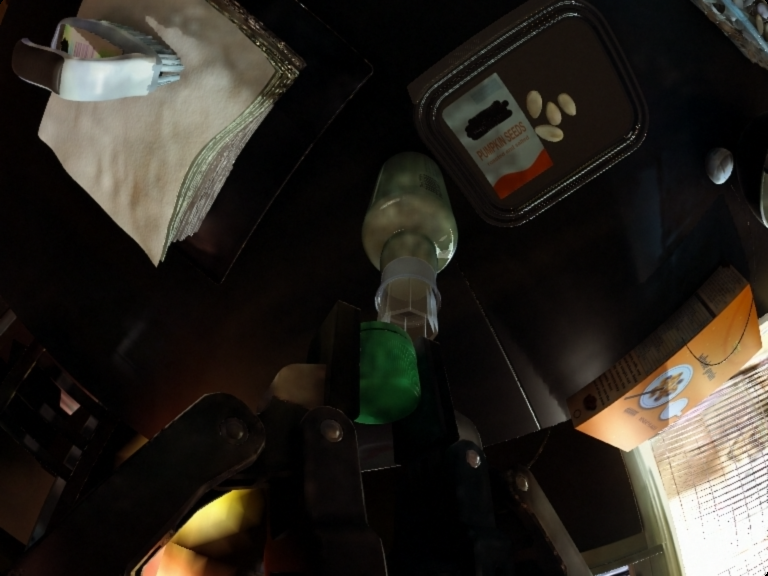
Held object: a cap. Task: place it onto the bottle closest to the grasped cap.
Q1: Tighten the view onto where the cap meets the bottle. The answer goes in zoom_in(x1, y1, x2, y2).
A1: zoom_in(310, 240, 520, 450)
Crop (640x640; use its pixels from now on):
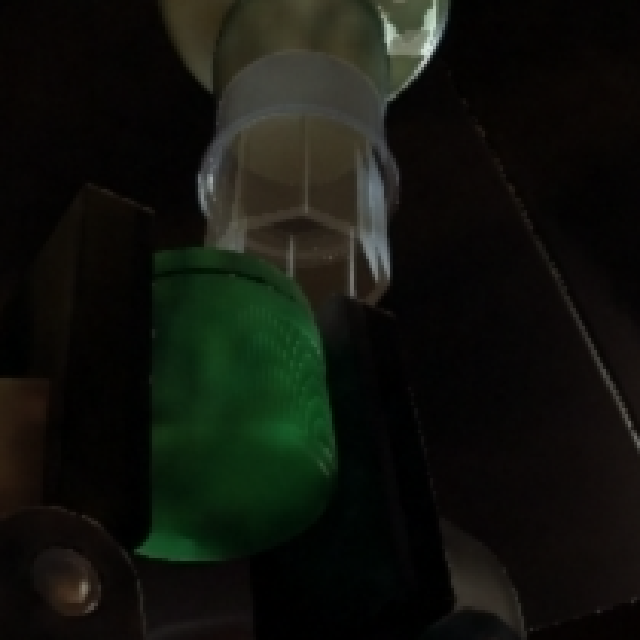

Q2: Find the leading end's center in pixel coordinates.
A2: (195, 333)

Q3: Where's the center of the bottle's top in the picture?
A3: (295, 278)

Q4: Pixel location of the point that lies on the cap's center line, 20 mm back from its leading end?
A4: (203, 489)

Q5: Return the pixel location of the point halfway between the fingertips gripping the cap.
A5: (197, 305)

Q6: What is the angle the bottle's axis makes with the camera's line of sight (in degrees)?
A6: 44.0°

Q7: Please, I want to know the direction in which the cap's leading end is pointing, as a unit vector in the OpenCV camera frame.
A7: [-0.06, -0.59, 0.81]

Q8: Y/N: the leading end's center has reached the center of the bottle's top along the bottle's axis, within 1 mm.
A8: no

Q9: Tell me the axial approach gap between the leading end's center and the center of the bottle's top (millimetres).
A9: 7.3 mm

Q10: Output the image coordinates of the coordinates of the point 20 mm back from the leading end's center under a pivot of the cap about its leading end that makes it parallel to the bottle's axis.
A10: (174, 490)

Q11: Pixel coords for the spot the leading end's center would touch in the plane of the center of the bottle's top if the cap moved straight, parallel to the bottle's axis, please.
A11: (202, 285)

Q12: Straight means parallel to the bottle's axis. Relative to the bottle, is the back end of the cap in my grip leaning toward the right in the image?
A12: Yes

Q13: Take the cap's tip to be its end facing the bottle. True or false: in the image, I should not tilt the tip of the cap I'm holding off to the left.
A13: True

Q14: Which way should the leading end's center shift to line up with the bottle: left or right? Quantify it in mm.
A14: right, 10.2 mm

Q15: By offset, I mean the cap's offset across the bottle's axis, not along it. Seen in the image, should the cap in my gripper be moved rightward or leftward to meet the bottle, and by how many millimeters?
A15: Rightward, 10.2 mm

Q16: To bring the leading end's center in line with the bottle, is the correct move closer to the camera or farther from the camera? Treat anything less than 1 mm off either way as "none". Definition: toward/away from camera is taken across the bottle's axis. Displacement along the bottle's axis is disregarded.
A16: closer

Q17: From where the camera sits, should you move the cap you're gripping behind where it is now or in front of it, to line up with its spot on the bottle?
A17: In front
